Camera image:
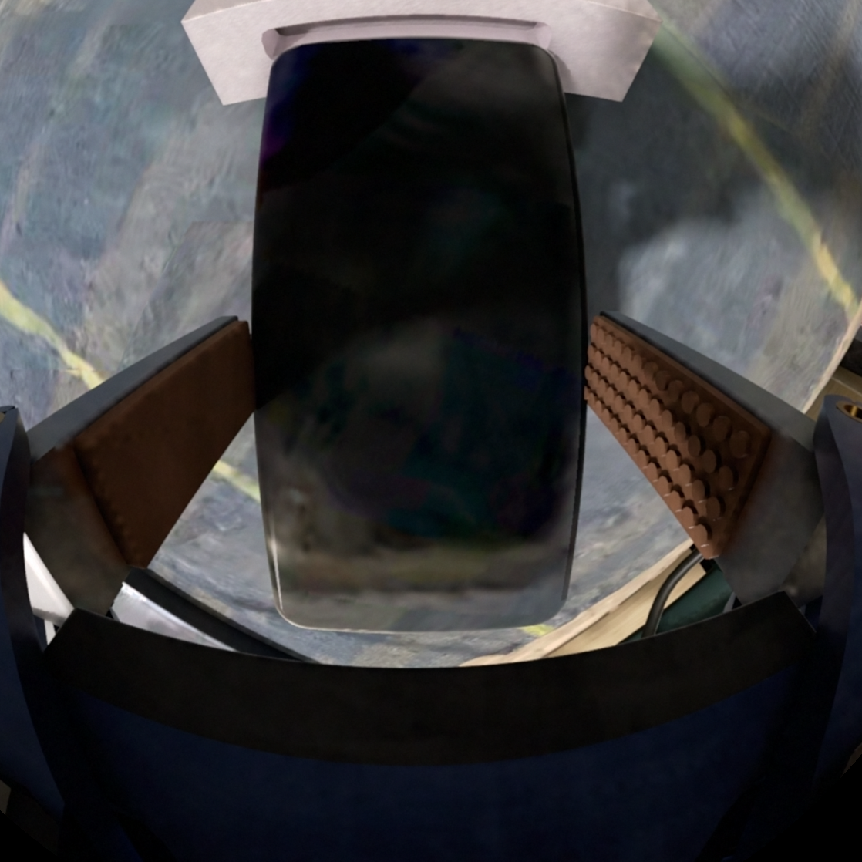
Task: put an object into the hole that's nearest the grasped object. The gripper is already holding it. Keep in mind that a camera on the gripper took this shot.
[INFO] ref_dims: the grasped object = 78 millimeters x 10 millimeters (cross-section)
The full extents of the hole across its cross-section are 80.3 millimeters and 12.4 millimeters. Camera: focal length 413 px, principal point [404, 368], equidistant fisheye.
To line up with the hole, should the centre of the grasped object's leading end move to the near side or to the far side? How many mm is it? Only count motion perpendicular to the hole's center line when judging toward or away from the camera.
3 mm to the near side

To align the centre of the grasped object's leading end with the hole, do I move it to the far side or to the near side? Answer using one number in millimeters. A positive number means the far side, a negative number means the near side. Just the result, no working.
-3

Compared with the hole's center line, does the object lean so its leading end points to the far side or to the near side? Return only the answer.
Near side

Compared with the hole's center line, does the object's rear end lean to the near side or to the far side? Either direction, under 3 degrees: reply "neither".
Far side

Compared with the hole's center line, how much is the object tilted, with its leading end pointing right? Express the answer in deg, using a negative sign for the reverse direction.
1

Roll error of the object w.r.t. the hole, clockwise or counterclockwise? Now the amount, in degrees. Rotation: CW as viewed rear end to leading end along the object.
0 degrees

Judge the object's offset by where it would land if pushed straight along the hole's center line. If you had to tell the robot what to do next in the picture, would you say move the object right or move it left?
I'd say move it left.

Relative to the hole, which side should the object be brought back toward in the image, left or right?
Left

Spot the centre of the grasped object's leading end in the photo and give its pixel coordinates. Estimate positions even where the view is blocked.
[414, 42]

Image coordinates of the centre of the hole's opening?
[406, 32]

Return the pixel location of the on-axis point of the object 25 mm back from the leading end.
[416, 112]

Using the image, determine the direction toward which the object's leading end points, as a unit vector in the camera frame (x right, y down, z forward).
[-0.01, -1.00, -0.05]

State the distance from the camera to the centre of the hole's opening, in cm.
12.5 cm

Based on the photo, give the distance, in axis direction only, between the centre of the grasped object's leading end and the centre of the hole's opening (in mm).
2

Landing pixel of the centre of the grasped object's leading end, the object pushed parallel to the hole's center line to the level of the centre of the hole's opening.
[414, 39]

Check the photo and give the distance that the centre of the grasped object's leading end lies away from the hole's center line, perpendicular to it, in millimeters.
3
